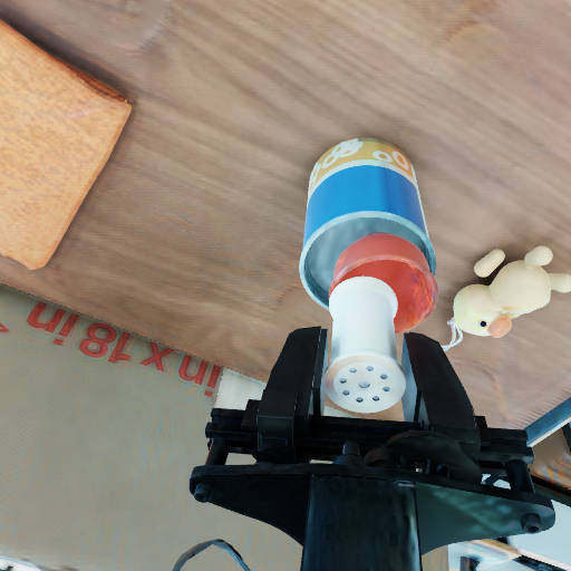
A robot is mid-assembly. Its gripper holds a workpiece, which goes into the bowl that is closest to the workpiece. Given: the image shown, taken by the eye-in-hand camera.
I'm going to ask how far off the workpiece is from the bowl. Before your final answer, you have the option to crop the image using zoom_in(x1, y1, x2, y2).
zoom_in(260, 200, 530, 470)
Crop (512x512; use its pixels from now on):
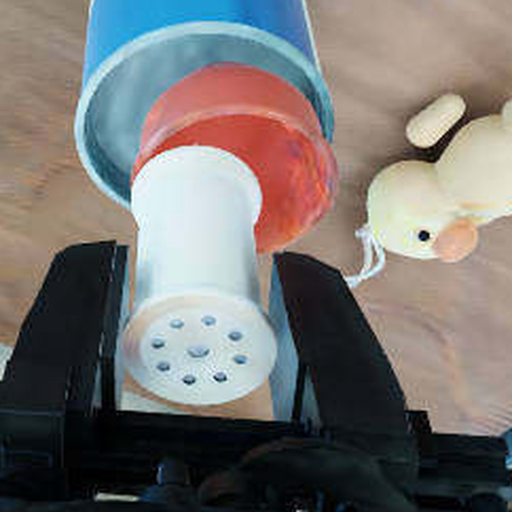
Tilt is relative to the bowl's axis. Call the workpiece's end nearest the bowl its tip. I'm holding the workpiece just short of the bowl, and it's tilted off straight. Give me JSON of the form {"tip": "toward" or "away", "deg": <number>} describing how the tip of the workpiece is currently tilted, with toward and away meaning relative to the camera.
{"tip": "away", "deg": 7}
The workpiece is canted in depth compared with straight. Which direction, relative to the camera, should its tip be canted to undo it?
Toward the camera
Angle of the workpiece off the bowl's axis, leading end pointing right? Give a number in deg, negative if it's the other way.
1
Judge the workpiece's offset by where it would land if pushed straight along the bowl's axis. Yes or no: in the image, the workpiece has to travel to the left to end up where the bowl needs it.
No
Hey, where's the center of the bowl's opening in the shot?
(233, 188)
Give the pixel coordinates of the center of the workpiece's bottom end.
(195, 198)
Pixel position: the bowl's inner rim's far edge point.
(236, 253)
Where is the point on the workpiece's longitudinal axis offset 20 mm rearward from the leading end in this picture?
(196, 253)
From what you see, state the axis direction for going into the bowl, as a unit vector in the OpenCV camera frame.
[0.08, -0.65, 0.76]
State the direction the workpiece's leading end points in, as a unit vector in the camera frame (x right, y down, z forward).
[0.11, -0.55, 0.83]
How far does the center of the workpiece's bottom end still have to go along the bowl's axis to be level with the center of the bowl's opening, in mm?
3.0 mm
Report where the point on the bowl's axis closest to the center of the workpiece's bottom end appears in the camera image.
(234, 197)
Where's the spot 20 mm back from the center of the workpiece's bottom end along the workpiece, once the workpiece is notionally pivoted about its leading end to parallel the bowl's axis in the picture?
(198, 262)
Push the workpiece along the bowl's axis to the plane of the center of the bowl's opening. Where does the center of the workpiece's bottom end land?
(195, 190)
